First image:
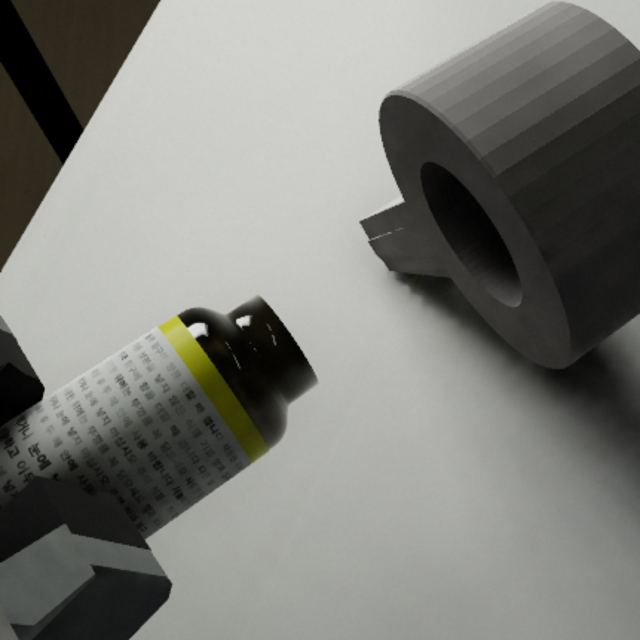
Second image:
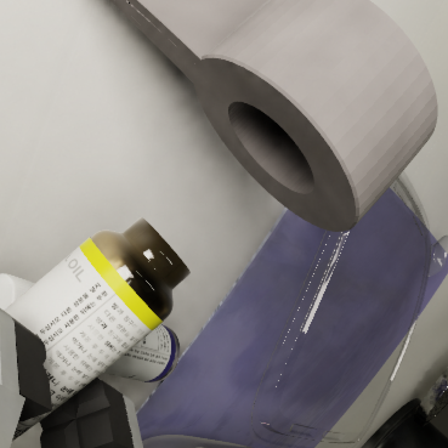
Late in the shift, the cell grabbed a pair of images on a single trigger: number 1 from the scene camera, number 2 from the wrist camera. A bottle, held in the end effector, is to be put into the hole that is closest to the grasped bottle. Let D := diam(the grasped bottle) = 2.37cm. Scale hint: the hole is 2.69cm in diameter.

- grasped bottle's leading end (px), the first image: (287, 339)
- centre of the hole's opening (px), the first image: (470, 235)
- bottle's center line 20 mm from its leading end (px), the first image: (165, 421)
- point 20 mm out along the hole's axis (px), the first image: (363, 304)
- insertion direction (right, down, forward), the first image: [0.77, -0.51, 0.37]
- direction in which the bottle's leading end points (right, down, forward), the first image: [0.76, -0.53, 0.37]
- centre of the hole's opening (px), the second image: (270, 148)
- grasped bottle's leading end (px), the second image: (165, 245)
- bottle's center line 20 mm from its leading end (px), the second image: (94, 307)
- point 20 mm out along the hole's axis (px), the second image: (206, 208)
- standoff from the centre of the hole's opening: 32.2 mm
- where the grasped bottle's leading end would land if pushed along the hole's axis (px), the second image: (272, 146)
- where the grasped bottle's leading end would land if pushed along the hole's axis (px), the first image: (463, 225)
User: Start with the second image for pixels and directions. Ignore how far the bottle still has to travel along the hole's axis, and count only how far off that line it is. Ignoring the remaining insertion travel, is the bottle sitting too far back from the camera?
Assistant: No.
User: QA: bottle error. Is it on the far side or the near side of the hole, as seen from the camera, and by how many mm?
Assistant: Near side, 1.9 mm
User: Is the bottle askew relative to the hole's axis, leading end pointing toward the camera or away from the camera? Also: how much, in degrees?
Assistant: 1 degree toward
